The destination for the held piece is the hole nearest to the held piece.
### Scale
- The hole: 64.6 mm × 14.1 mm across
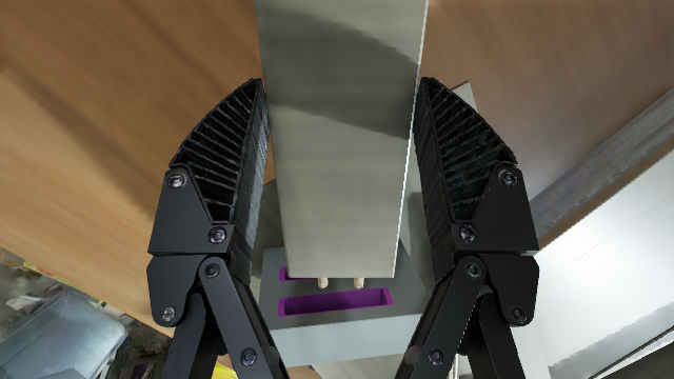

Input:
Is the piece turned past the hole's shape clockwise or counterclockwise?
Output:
clockwise
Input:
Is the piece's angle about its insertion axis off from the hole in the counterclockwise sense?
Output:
No.
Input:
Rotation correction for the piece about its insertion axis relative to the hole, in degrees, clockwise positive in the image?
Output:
-8
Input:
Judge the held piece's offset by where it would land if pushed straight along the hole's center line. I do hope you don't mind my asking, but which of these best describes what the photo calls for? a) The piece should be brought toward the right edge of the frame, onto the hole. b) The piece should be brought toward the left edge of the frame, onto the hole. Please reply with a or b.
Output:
b
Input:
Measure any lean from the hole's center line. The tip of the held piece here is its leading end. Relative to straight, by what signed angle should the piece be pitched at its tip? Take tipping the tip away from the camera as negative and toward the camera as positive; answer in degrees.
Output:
+6°
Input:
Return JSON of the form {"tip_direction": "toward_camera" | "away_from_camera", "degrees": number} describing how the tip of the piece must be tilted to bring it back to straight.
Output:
{"tip_direction": "toward_camera", "degrees": 6}
